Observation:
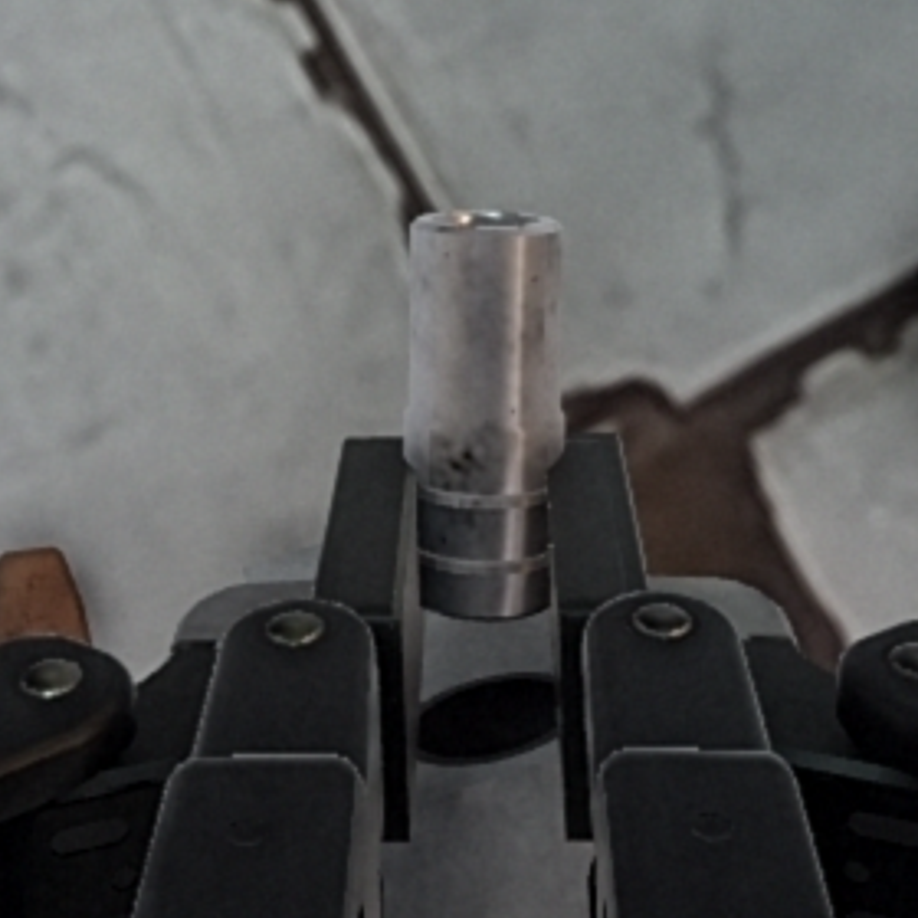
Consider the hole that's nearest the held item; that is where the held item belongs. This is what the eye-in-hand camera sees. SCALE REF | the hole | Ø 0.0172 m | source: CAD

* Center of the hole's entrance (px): (490, 716)
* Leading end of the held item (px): (482, 594)
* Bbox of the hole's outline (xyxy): [411, 678, 571, 758]
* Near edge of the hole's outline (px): (498, 753)
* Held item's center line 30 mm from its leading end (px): (485, 306)
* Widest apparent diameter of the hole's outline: 164 px
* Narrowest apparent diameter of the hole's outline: 71 px
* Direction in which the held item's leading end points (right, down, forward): [-0.01, 1.00, 0.02]
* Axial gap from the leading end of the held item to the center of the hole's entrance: 13 mm
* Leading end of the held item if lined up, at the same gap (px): (463, 592)
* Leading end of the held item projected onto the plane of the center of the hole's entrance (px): (510, 719)

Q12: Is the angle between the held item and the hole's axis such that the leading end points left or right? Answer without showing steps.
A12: Left

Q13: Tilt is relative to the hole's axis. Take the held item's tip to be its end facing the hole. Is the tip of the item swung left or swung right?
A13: It's swung left.

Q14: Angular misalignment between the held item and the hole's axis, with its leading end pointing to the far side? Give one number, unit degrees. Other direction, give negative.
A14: 1.2

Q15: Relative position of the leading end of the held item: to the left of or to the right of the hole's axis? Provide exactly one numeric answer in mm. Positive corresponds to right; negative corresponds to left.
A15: 2

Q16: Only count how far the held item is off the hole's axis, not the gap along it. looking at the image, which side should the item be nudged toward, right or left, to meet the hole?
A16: left

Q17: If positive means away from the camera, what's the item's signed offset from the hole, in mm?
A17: -2 mm

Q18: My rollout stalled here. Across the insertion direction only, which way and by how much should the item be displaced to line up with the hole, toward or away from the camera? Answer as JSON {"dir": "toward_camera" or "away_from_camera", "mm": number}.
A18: {"dir": "away_from_camera", "mm": 2}
